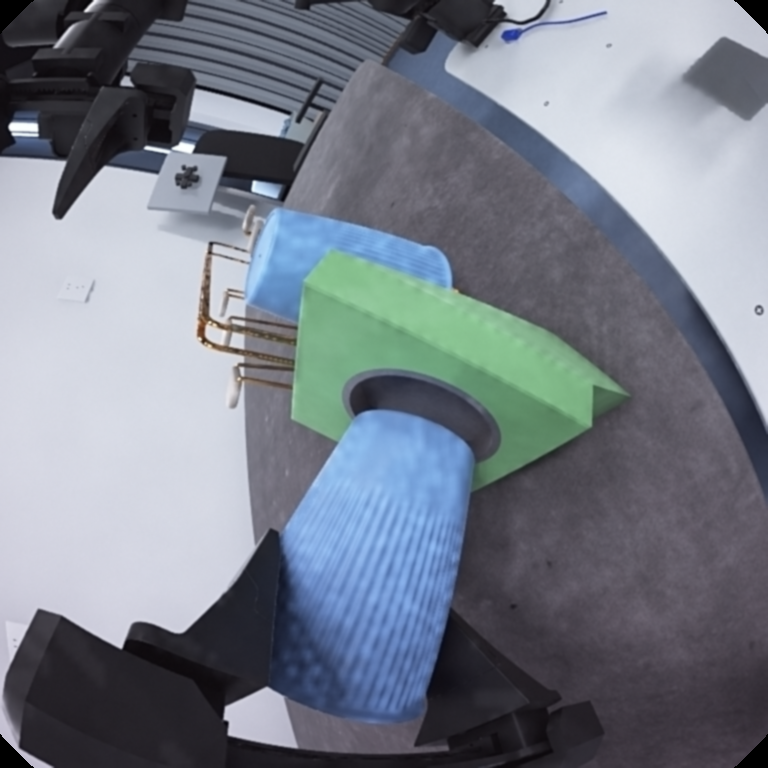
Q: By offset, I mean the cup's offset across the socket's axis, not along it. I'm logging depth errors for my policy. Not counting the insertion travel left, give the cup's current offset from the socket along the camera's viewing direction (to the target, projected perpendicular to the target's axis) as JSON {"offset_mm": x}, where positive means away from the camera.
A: {"offset_mm": 12.8}

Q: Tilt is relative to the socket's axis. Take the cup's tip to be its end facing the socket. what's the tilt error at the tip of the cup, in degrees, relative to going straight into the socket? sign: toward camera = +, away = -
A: +3.2°

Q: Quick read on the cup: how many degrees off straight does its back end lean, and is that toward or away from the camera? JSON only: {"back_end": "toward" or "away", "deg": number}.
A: {"back_end": "away", "deg": 3.2}
